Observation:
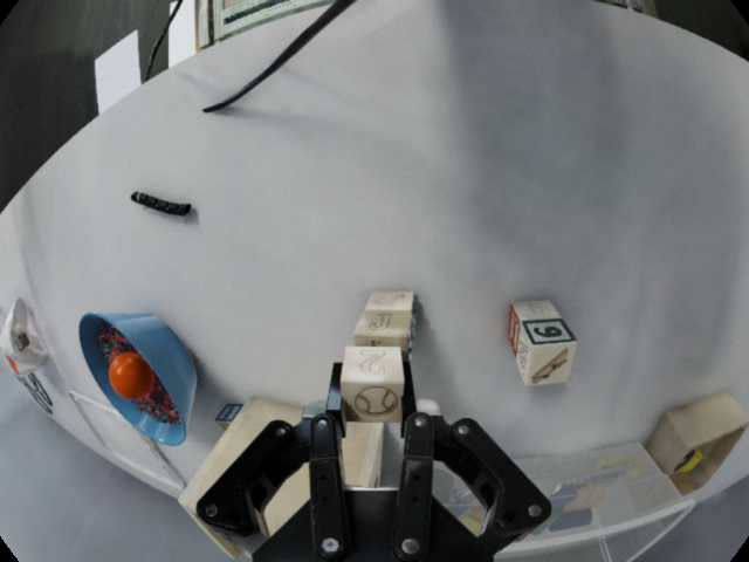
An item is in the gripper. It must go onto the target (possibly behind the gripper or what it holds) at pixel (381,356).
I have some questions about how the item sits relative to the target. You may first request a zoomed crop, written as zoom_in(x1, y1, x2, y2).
zoom_in(320, 310, 460, 450)
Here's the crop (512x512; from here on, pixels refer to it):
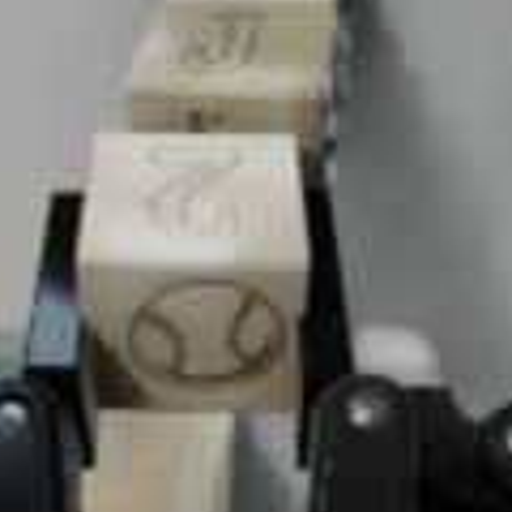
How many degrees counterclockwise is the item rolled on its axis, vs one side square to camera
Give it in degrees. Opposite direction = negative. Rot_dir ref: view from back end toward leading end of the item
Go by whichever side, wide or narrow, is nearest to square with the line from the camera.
0
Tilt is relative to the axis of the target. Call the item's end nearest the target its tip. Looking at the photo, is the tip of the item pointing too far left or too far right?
It's pointing too far left.
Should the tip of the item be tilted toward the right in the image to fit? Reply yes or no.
yes
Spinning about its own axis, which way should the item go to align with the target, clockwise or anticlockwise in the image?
It should go anticlockwise.
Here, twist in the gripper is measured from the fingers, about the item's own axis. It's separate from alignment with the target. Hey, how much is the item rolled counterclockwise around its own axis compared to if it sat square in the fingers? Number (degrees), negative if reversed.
-2
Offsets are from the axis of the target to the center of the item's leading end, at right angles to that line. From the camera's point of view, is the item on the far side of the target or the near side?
The far side
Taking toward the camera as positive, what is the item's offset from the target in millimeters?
-5 mm
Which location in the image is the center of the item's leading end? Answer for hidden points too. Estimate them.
[194, 208]
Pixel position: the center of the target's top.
[226, 171]
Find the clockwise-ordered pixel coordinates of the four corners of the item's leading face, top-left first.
[93, 127], [296, 130], [286, 280], [100, 277]
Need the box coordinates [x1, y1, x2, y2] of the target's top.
[120, 86, 326, 250]
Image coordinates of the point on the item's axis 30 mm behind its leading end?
[192, 343]
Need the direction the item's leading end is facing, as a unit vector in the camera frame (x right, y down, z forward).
[0.00, -0.38, 0.93]
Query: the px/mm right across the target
6.4
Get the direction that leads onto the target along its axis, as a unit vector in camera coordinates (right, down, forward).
[0.17, -0.37, 0.91]
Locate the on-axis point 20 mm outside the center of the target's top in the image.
[204, 252]
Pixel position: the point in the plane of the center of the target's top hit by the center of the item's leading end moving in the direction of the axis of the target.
[199, 191]
